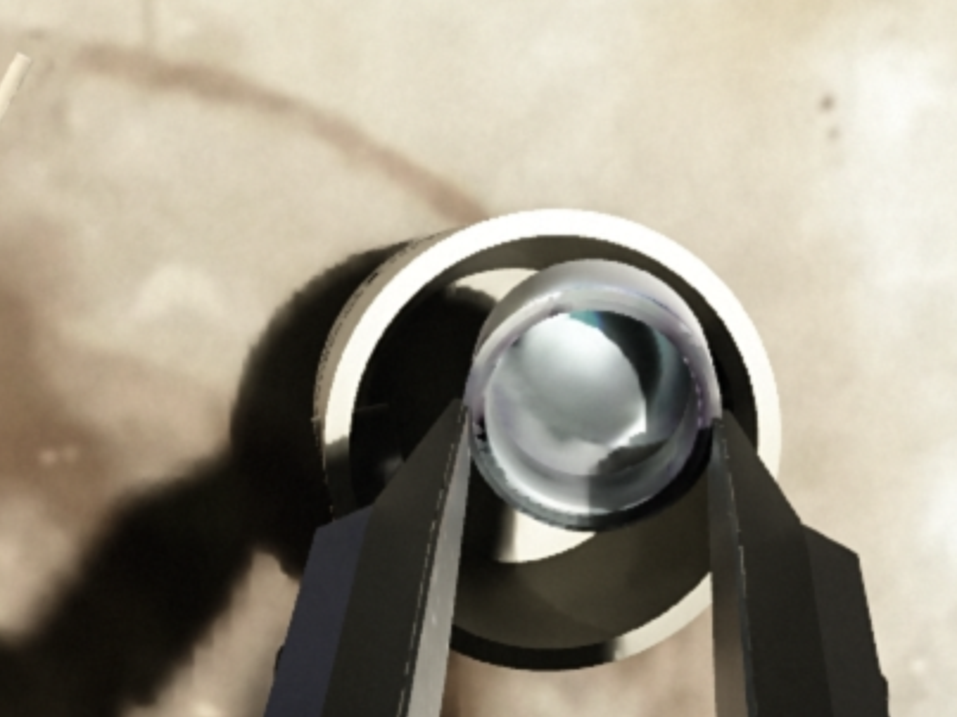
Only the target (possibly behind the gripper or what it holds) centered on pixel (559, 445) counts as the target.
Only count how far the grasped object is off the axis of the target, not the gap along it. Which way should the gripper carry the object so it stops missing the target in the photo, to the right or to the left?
It should carry it to the left.

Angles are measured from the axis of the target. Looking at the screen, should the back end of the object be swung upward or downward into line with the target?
upward

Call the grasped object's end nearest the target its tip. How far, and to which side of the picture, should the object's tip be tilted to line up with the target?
13° to the left

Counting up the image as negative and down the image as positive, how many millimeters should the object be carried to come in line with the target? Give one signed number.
+9.9 mm
